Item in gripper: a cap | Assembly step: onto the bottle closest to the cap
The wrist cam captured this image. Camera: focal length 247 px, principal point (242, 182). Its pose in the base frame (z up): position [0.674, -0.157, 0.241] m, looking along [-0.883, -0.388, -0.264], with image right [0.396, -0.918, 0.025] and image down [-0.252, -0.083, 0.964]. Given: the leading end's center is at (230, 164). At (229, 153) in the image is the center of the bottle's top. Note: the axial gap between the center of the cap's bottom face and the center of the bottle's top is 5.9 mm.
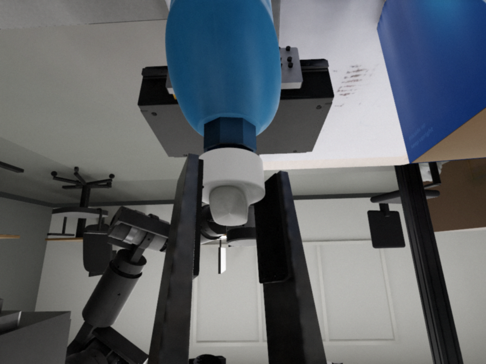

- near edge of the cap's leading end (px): (230, 147)
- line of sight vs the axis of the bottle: 68.0 degrees
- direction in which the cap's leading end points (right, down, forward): [-0.01, -0.92, 0.40]
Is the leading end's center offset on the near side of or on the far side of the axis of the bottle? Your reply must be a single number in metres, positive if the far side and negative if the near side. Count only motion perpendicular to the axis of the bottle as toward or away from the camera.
0.0001
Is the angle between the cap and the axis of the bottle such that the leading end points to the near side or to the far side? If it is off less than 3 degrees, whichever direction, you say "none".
far side
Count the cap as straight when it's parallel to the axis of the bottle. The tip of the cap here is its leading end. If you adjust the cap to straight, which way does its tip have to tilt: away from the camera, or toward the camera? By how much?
Toward the camera, 8.1 degrees
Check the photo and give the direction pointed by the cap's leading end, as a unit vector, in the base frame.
[-0.12, -0.07, -0.99]
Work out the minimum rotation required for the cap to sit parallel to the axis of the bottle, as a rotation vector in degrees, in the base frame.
[4, -7, 0]
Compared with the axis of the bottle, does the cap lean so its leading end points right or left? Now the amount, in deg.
1.2 degrees right
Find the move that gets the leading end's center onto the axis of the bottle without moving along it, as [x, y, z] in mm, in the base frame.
[0.0, 0.1, 0.0]
